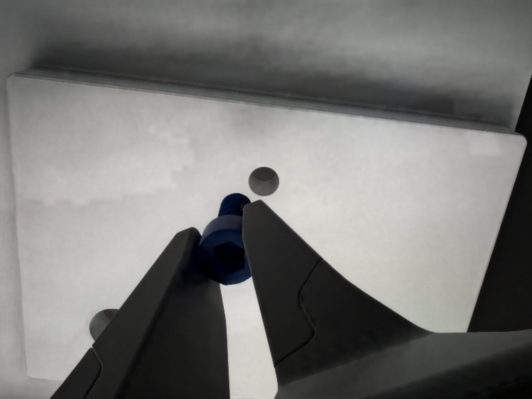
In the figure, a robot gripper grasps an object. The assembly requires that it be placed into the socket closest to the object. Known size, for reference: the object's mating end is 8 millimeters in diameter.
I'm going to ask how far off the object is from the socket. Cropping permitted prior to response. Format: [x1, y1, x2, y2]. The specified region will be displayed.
[170, 150, 310, 290]
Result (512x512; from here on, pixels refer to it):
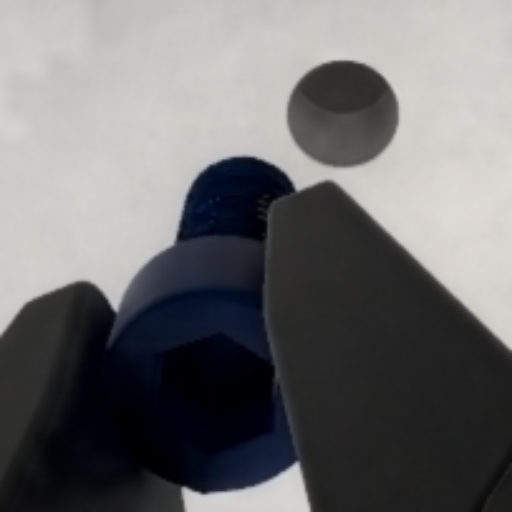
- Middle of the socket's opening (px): (343, 114)
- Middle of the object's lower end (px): (243, 207)
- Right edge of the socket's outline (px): (398, 118)
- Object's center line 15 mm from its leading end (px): (229, 295)
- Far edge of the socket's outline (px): (338, 166)
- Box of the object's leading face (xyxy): [185, 153, 300, 261]
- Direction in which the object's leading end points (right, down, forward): [0.00, -0.34, 0.94]
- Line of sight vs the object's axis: 21.2 degrees
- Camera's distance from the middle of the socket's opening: 14.2 cm
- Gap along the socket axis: 23 mm
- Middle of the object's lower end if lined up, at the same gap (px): (343, 216)
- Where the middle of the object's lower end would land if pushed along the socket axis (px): (258, 107)
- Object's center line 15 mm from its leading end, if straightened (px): (229, 296)
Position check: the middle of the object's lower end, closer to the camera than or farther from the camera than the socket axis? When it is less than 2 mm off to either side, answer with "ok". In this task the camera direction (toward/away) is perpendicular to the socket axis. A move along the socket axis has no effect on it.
ok
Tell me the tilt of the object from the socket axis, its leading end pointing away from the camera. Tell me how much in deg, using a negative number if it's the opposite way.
0.3
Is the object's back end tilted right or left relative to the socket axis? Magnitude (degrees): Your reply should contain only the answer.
0.1 degrees left
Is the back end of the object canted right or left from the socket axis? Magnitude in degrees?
0.1 degrees left
